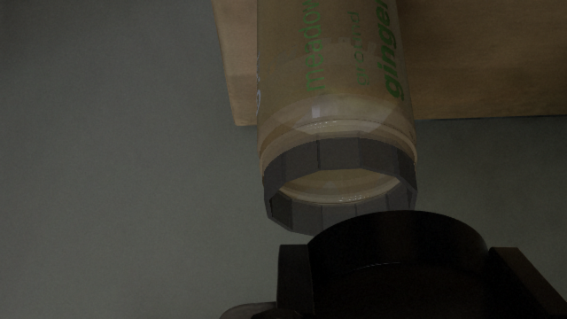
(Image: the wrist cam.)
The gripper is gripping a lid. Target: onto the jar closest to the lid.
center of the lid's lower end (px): [391, 265]
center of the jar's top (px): [340, 205]
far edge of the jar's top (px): [345, 237]
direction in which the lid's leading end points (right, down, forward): [0.00, -0.76, 0.65]
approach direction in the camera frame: [-0.02, -0.85, 0.53]
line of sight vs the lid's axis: 59°
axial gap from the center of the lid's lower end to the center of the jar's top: 19 mm
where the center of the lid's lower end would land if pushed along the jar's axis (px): [384, 199]
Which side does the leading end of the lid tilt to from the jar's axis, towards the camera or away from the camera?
away
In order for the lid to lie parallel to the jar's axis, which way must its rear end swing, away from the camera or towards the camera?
away
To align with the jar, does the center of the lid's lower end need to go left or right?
left
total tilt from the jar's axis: 9°
